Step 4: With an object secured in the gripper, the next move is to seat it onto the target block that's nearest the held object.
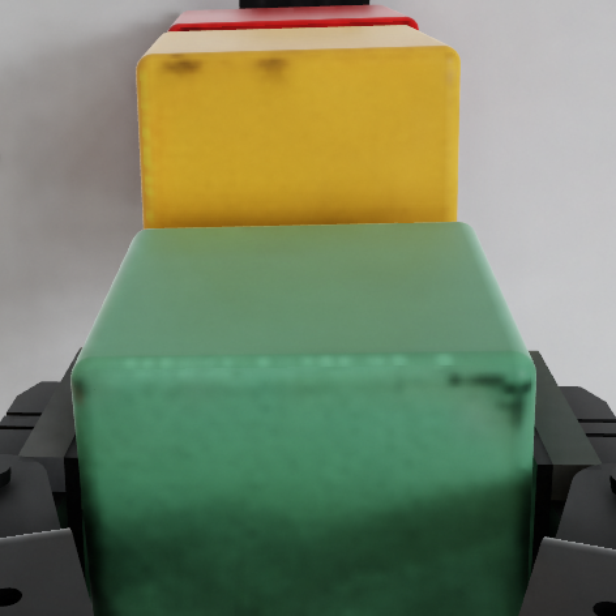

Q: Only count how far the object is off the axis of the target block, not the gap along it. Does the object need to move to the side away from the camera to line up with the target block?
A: No

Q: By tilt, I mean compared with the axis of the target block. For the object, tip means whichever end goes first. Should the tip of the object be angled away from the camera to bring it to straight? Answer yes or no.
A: yes

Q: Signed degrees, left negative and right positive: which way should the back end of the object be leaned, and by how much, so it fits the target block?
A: +4°

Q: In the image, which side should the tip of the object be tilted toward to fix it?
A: Left
